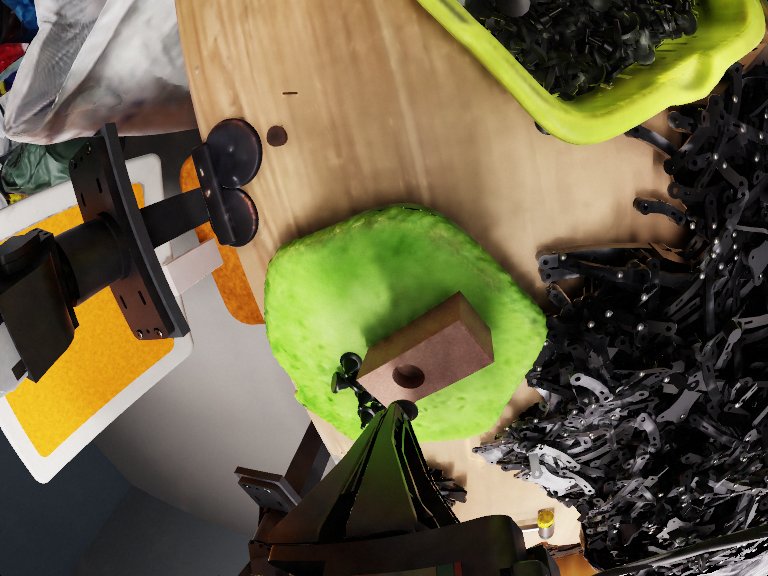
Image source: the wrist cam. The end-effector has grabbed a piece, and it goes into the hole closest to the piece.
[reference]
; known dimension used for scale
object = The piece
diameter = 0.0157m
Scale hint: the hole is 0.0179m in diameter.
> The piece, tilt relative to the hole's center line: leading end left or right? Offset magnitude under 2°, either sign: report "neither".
left
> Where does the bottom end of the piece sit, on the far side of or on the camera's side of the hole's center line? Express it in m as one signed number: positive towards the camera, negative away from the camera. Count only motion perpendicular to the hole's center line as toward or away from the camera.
-0.004
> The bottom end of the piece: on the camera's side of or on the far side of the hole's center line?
far side
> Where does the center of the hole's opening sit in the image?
(408, 376)
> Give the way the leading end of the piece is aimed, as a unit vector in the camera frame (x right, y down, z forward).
[0.05, -0.44, 0.90]
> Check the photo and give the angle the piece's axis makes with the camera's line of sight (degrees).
47°
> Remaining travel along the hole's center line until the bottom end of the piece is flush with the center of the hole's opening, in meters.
0.021 m
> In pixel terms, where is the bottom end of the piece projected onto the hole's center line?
(402, 404)
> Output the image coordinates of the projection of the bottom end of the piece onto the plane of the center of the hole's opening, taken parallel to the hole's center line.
(408, 381)
